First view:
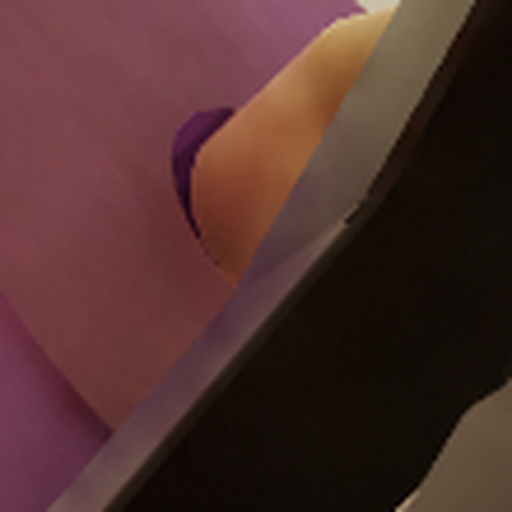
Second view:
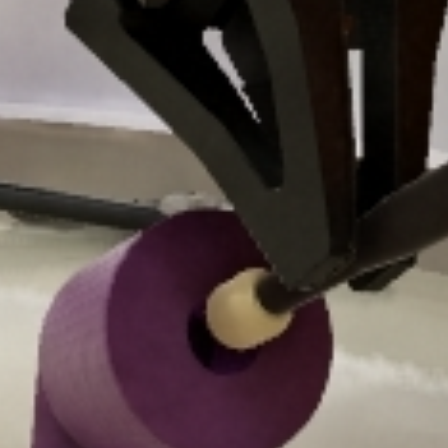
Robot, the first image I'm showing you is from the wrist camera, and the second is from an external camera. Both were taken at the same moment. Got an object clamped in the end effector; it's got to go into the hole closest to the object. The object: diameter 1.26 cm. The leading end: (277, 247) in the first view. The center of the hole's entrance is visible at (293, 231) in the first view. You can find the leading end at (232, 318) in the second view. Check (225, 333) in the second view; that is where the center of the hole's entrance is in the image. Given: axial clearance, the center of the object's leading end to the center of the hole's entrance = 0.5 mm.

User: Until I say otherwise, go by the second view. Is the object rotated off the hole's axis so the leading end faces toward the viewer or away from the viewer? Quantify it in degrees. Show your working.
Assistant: Leading end at (232, 318)
50 mm back along its center line: (386, 234)
If it were straight, that would be at (381, 268)
The difference has a component of 16.8 px away from the viewer
At about 5.24 px/mm, that's 16.8 / 5.24 = 3.2 mm
Its tail end leans asin(3.2 / 50) = 4° that way, so its leading end points toward the viewer
Final answer: Toward, 4 degrees

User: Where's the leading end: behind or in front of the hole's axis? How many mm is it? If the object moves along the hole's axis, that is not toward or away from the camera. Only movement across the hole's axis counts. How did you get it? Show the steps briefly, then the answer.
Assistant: The second view: leading end at (232, 318), hole at (225, 333)
The first view: leading end at (277, 247), hole at (293, 231)
Let g be the gap along the axis, d the offset away from the second view's camera, and s the offset downward in the second view
s ≈ -2.2 mm
In the second view it looks 2.2 mm out along the axis: 0.47 g + 0.88 d + 0.01 s = 2.2
In the first view it looks -1.2 mm out along the axis: 0.86 g - 0.36 d + 0.35 s = -1.2
Solving: g = 0.5 mm, d = 2.3 mm
Final answer: Behind, 2.3 mm

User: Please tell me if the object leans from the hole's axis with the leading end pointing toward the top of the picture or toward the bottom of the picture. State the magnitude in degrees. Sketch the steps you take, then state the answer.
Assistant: Leading end at (232, 318)
50 mm back along its center line: (386, 234)
If it were straight, that would be at (381, 268)
The difference has a component of 31.4 px toward the top of the picture
At about 6.78 px/mm, that's 31.4 / 6.78 = 4.6 mm
Its tail end leans asin(4.6 / 50) = 5° that way, so its leading end points toward the bottom of the picture
Final answer: Down, 5 degrees
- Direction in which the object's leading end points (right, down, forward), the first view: [-0.63, 0.61, 0.49]
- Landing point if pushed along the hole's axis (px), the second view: (231, 318)
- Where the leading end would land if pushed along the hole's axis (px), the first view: (271, 253)
